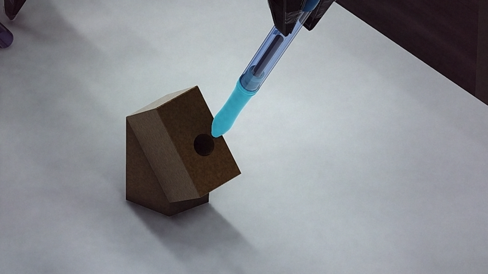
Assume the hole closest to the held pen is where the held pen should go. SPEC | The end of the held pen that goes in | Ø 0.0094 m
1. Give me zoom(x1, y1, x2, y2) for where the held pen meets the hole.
zoom(160, 80, 260, 180)
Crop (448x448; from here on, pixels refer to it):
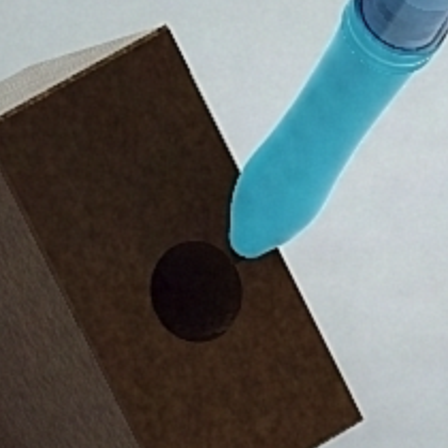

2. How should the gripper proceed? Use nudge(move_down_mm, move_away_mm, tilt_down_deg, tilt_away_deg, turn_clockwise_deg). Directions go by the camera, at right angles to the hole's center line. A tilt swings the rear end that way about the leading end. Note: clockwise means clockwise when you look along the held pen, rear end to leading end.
nudge(2.1, 0.4, 23, 0, 0)
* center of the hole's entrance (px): (196, 291)
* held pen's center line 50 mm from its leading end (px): (385, 36)
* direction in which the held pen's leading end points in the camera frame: [-0.33, 0.47, 0.82]
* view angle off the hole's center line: 27 degrees
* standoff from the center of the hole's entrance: 1.08 cm
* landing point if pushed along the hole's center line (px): (189, 273)
